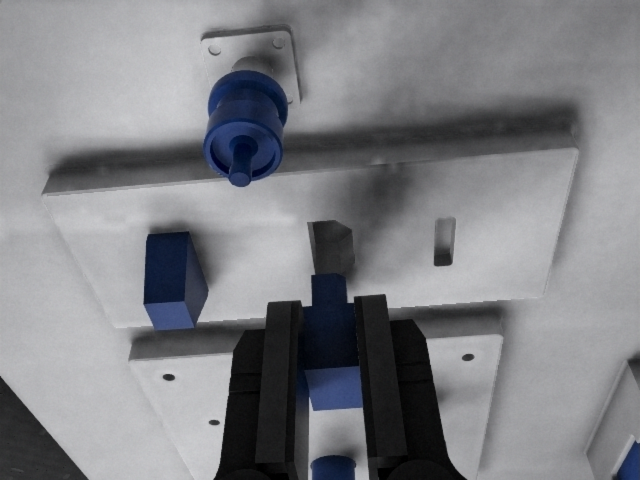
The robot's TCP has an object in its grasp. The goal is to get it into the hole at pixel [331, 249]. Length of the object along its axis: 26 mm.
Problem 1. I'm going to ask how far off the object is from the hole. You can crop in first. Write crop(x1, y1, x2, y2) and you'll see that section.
crop(230, 160, 510, 440)
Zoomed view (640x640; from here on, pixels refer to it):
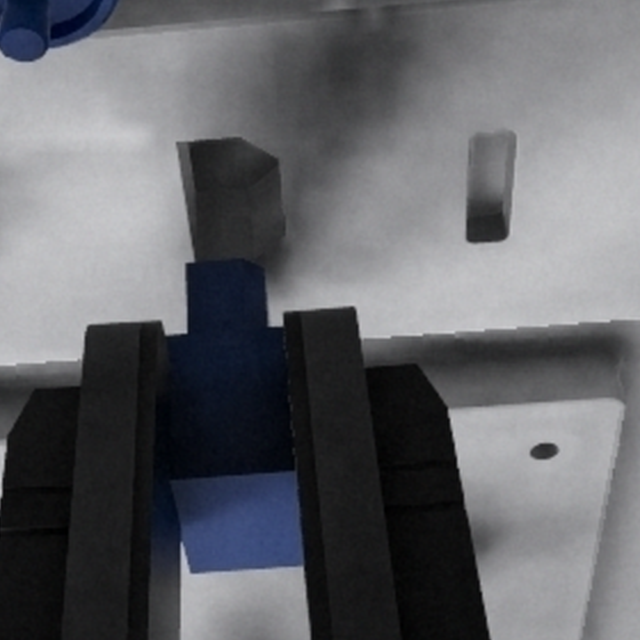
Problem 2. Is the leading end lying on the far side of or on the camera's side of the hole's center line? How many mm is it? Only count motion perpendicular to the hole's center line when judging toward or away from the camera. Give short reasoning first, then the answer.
Leading end at (230, 303), hole at (232, 204)
Gap along the axis ≈ 4.9 mm
Pushed straight in, it lands at (229, 269)
Its miss has a component of 64.7 px away from the camera
Scale that way ≈ 6.24 px/mm
Offset = 64.7 / 6.24 = 10.4 mm
Final answer: 10.4 mm to the far side
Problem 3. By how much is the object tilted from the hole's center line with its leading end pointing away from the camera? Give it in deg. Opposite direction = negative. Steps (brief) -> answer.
If it were straight, the object would be seen about 50° from end-on
It's seen about 56° from end-on
Its rear end leans 56 - 50 = 6° away from the camera, so its leading end points towards the camera
Final answer: -6
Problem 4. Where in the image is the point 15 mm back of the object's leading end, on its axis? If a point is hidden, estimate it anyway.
(236, 426)
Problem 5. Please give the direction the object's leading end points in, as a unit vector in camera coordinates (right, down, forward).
[-0.03, -0.78, 0.63]
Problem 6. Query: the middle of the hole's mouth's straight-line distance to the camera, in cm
15.0 cm
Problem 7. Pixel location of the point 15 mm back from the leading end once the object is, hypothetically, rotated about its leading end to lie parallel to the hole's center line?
(234, 418)
